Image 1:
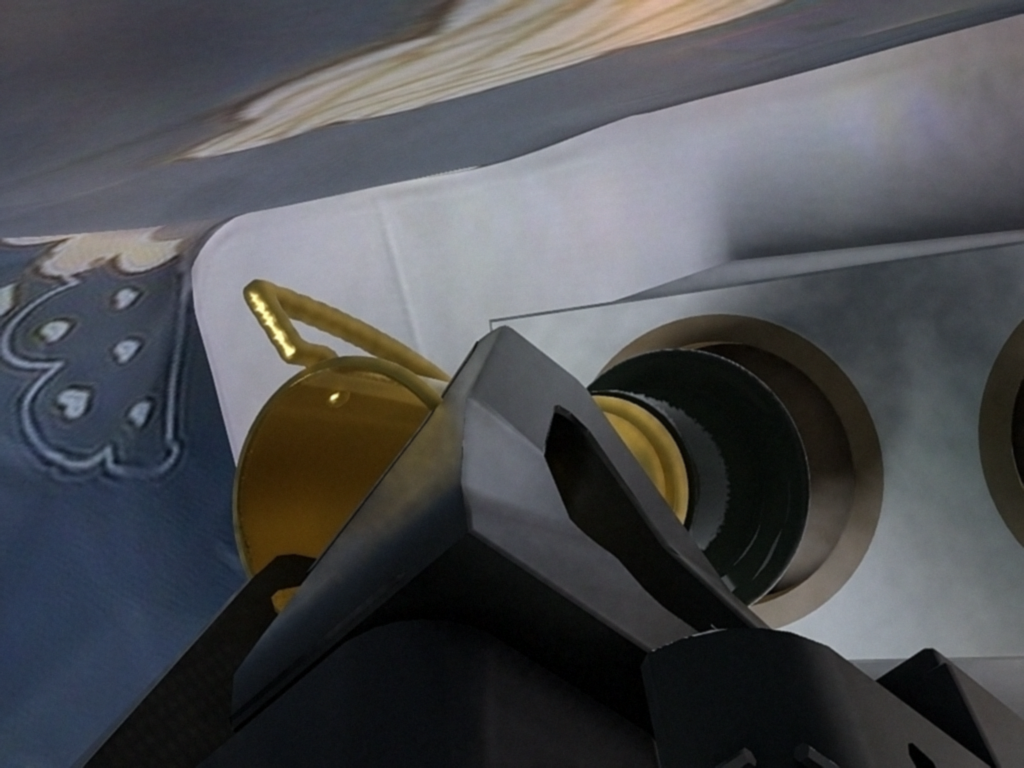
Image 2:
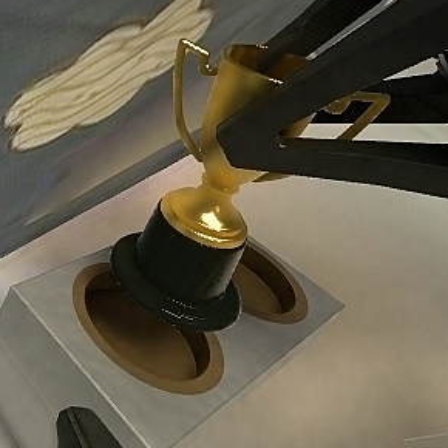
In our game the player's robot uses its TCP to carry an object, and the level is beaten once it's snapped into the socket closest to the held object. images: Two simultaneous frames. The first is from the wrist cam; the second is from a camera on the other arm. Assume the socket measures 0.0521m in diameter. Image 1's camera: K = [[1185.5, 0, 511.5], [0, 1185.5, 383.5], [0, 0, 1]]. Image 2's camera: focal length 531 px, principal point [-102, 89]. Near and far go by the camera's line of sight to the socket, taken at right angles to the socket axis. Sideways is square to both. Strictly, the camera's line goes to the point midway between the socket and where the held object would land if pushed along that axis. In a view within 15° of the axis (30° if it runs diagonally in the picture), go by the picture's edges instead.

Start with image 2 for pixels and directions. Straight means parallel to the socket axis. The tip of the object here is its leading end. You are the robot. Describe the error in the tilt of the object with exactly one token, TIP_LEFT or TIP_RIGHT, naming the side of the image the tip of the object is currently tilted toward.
TIP_RIGHT
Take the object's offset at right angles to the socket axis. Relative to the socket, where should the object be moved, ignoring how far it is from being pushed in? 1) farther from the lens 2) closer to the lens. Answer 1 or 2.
1
